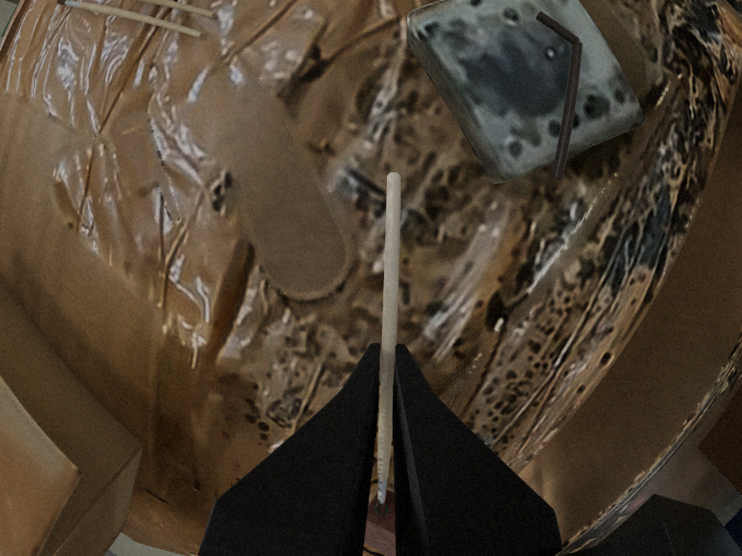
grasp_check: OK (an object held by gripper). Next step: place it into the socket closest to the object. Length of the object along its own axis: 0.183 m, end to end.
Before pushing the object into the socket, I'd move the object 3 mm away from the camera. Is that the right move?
Yes. It's already straight, so go ahead.
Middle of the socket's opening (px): (381, 508)
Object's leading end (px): (380, 511)
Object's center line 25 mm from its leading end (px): (381, 494)
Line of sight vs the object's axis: 22.7°
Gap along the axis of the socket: 1 mm
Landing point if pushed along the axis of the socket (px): (380, 512)
